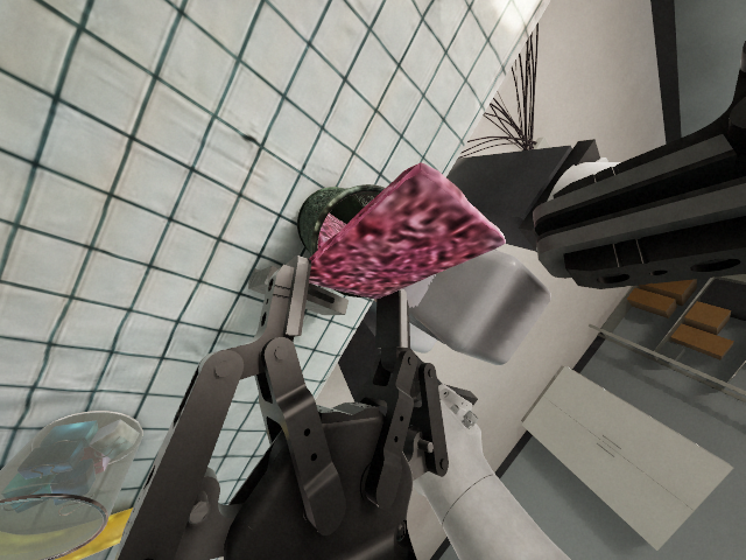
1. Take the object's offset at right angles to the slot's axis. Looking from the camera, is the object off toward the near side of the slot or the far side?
Near side
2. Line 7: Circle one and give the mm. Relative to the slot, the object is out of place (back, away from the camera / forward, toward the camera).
Forward, toward the camera, 29.7 mm
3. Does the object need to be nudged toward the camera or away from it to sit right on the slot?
Away from it
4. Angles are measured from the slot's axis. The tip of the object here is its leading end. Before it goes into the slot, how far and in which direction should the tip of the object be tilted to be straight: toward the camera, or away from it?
2° toward the camera
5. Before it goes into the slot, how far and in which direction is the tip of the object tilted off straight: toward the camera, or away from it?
2° away from the camera
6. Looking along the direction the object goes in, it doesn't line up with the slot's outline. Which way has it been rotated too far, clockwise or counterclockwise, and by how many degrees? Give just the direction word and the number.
counterclockwise 7
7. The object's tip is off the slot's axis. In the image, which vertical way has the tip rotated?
Down
